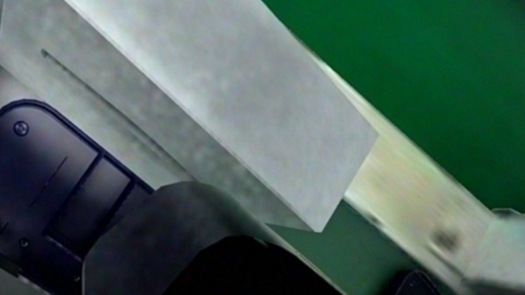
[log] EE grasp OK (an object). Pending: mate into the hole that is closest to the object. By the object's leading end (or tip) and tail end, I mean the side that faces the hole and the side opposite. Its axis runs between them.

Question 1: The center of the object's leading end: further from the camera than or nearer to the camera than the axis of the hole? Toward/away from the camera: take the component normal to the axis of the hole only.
nearer
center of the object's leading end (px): (120, 162)
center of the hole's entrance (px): (134, 129)
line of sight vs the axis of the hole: 71°
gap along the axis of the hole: 12.6 mm
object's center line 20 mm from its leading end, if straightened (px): (79, 220)
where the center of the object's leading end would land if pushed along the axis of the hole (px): (144, 127)
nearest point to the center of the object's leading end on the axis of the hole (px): (111, 162)
